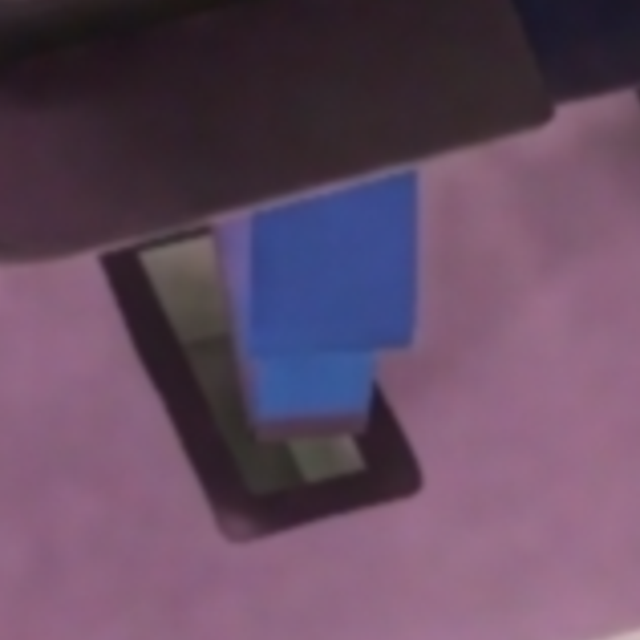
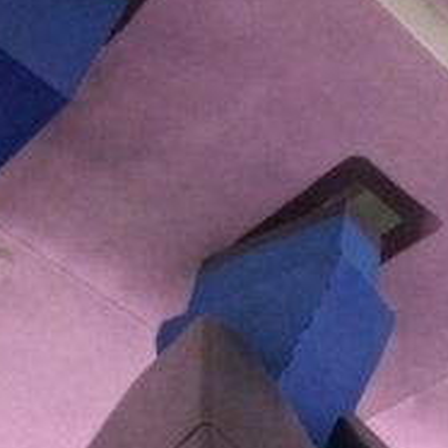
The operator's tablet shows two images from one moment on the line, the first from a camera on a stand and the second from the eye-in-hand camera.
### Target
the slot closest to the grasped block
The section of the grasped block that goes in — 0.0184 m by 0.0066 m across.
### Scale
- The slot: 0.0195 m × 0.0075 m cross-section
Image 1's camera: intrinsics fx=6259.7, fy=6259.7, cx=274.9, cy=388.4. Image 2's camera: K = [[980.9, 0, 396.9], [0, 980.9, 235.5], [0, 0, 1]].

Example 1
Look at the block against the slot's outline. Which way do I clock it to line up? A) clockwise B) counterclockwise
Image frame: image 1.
B
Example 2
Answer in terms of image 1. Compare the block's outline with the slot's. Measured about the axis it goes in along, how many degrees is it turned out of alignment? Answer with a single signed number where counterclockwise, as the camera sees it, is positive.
-12.2 degrees
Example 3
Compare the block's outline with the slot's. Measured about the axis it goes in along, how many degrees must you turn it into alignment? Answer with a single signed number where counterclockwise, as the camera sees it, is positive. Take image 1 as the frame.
+12.2 degrees
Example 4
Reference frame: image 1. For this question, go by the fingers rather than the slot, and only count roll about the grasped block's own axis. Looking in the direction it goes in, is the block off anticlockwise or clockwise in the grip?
clockwise
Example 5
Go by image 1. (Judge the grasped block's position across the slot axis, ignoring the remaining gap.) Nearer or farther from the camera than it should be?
farther
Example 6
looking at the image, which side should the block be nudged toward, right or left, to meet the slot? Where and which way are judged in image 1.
left
